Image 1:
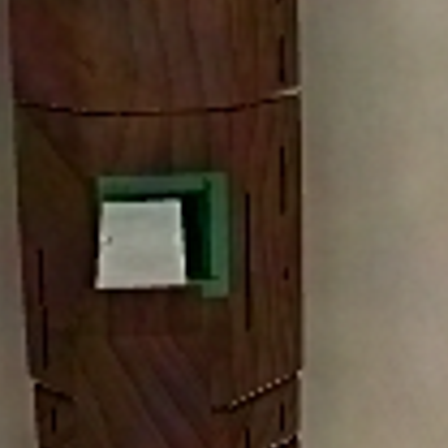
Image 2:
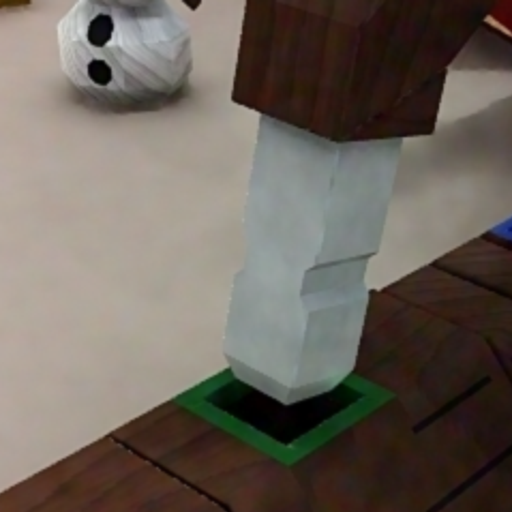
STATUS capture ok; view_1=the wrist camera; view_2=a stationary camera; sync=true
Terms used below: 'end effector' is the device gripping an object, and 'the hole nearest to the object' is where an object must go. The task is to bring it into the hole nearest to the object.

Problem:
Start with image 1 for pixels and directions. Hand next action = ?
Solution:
Swing the object's rear end 13.0 degrees up in the image, pivoting on its leading end. Shift the object 3.4 mm right and 3.5 mm down in the image. Then guide it straight in.
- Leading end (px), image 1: (143, 225)
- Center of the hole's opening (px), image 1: (163, 237)
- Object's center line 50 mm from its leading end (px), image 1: (143, 415)
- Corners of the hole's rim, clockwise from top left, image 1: (118, 197), (205, 194), (207, 276), (121, 280)
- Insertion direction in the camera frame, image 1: [-0.06, -0.02, 1.00]
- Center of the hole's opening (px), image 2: (284, 397)
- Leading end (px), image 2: (283, 385)
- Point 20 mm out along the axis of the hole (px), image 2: (283, 261)
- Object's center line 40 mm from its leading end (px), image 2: (343, 66)
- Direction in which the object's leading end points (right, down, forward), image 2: [-0.21, 0.89, 0.40]
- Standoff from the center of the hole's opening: 5.1 mm
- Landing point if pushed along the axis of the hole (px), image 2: (283, 418)
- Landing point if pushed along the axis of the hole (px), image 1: (142, 217)
